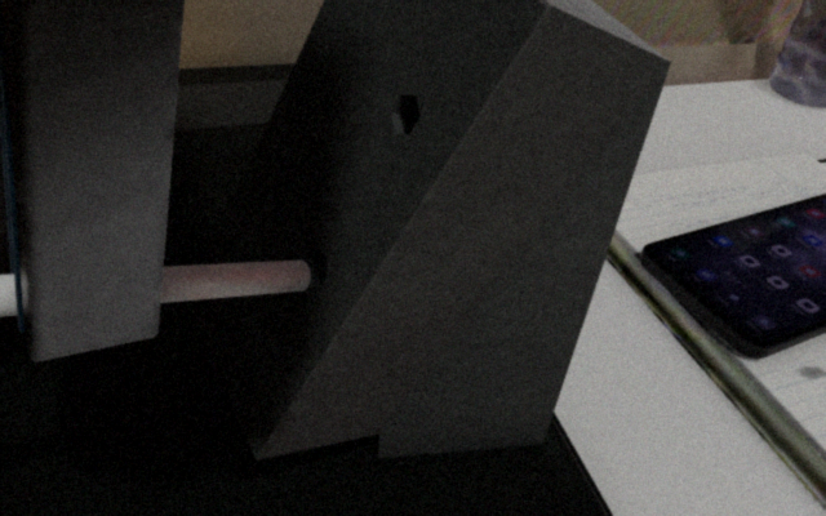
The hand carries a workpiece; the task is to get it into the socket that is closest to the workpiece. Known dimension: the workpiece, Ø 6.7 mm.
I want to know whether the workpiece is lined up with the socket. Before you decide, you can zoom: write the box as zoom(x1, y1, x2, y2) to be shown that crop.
zoom(200, 170, 390, 360)
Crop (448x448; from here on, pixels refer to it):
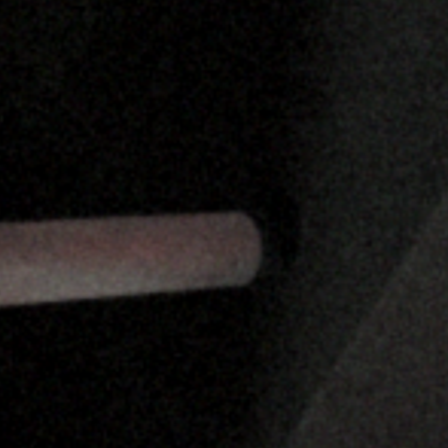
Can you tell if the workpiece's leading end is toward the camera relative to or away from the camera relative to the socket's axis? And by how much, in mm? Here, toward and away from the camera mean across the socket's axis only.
Away, 1.5 mm
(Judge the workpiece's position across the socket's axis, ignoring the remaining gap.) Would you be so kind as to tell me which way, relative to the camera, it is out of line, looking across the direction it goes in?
Away from the camera
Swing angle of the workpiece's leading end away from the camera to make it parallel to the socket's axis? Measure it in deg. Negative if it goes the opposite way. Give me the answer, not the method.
+2
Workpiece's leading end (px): [244, 248]
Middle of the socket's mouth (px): [274, 230]
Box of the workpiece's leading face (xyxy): [224, 211, 264, 284]
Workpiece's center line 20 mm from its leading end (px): [40, 261]
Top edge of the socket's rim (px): [274, 185]
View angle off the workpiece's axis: 58°
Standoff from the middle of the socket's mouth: 2.3 mm
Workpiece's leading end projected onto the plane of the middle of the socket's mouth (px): [264, 247]
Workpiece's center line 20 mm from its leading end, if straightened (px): [43, 248]
